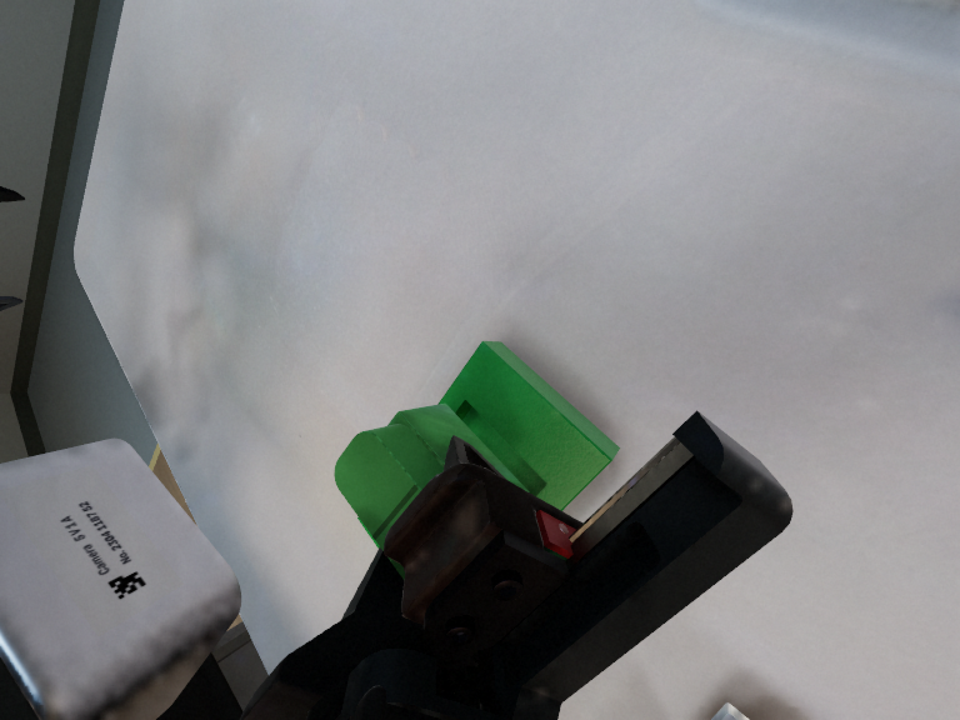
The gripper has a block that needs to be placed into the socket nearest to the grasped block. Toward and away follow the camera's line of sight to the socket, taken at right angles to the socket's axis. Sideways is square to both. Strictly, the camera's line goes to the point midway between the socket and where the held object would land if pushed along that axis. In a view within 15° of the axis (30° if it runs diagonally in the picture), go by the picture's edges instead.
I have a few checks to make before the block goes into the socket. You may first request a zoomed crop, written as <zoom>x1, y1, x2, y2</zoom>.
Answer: <zoom>320, 300, 650, 630</zoom>
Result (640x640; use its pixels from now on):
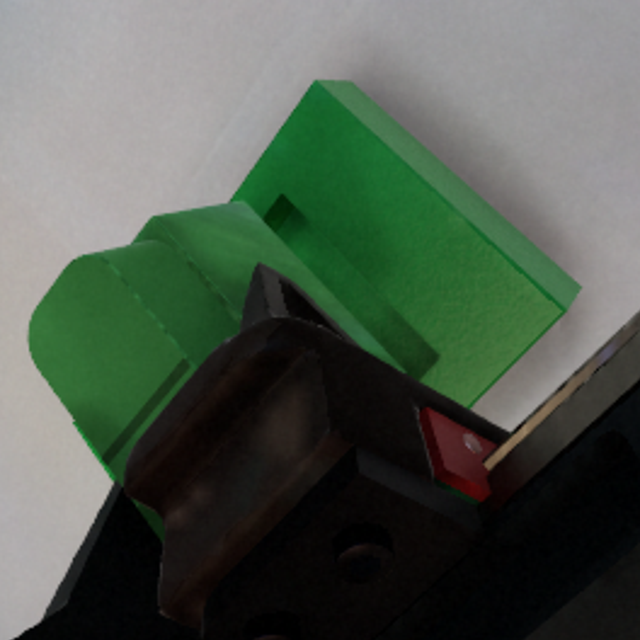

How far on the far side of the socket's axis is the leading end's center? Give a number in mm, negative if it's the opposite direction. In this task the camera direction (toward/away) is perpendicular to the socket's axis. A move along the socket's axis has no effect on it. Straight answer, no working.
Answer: -4.0

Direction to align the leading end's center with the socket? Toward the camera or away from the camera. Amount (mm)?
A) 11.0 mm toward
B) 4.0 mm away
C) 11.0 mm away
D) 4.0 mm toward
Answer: B

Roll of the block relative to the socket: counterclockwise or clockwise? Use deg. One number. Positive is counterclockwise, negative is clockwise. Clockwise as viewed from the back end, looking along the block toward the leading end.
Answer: -1

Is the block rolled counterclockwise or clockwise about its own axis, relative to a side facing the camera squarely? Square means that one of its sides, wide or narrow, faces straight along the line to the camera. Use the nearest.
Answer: Counterclockwise

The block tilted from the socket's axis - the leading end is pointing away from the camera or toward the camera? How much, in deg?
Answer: 6 degrees away

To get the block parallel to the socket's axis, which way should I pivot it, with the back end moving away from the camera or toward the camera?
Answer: Away
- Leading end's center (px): (288, 329)
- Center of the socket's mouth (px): (324, 308)
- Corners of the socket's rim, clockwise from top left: (281, 192), (441, 357), (370, 432), (226, 267)
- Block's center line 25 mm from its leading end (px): (237, 358)
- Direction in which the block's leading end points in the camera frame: [0.41, 0.02, 0.91]
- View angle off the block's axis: 30 degrees
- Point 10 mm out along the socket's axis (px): (307, 318)
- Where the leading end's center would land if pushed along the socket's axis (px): (335, 303)
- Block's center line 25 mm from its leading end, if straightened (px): (229, 362)
